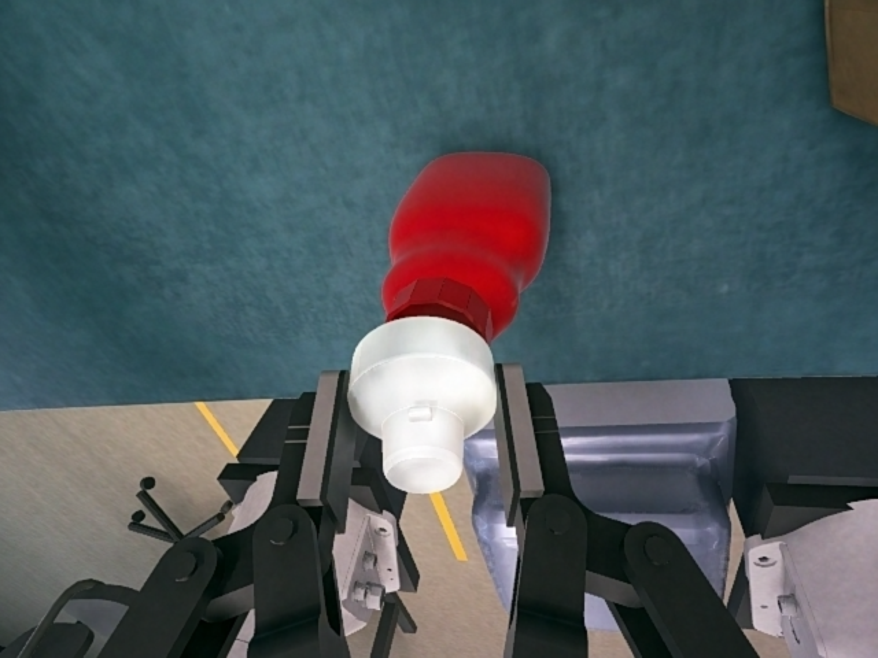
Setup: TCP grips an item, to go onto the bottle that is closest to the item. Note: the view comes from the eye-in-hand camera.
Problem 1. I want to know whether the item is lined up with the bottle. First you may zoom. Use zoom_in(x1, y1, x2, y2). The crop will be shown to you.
zoom_in(290, 190, 650, 550)
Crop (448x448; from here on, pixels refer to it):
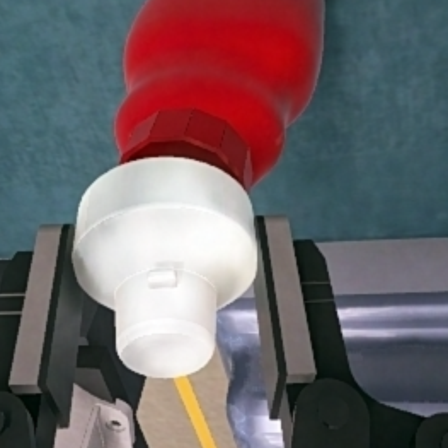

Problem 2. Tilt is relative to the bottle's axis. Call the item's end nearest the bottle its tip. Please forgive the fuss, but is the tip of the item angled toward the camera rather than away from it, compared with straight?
Yes

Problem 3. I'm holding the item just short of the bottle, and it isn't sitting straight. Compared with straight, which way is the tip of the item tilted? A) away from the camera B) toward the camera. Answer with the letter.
B

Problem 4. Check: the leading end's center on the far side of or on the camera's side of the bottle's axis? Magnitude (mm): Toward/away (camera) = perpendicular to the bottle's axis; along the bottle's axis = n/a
Camera's side, 2.7 mm
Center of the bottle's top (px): [179, 192]
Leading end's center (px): [165, 219]
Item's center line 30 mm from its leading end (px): [165, 331]
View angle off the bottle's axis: 40°
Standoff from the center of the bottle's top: 14.2 mm
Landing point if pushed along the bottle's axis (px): [177, 183]
